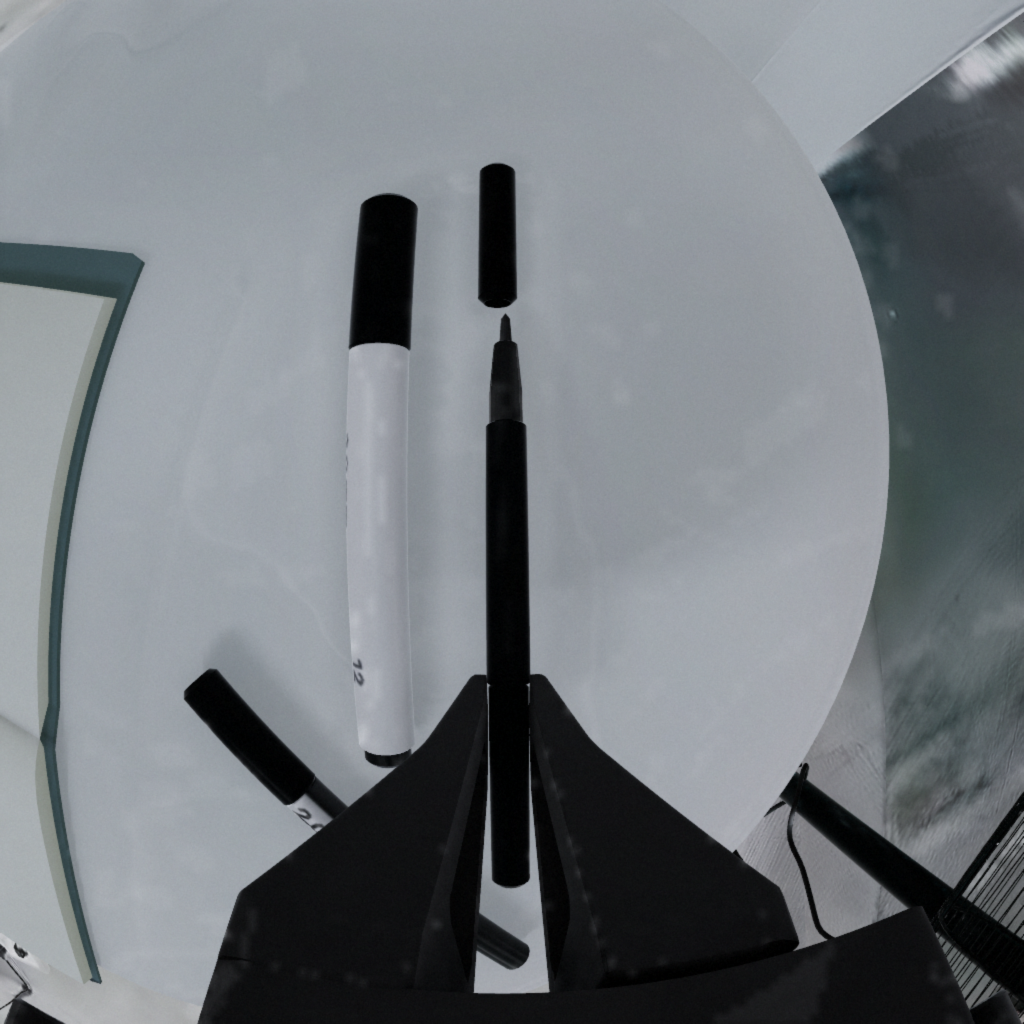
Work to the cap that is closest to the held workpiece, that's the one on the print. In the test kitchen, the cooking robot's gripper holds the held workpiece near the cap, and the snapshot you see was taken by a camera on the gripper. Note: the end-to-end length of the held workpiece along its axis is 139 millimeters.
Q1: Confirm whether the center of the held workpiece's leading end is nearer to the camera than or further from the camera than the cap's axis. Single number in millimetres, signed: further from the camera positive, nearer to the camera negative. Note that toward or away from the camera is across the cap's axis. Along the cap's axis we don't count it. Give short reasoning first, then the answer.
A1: Leading end at [505, 313], cap at [497, 303]
Gap along the axis ≈ 3.0 mm
Pushed straight in, it lands at [505, 302]
Its miss has a component of 0.8 px nearer to the camera
Scale that way ≈ 1.32 px/mm
Offset = 0.8 / 1.32 = 0.6 mm
Final answer: -0.6

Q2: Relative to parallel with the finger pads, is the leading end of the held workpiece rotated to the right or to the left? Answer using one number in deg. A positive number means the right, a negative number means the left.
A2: 0

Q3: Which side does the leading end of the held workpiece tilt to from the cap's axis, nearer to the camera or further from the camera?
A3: further
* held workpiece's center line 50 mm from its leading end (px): [506, 502]
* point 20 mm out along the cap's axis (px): [497, 377]
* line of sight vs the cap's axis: 70°
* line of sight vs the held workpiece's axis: 57°
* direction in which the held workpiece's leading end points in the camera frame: [-0.01, -0.98, 0.20]
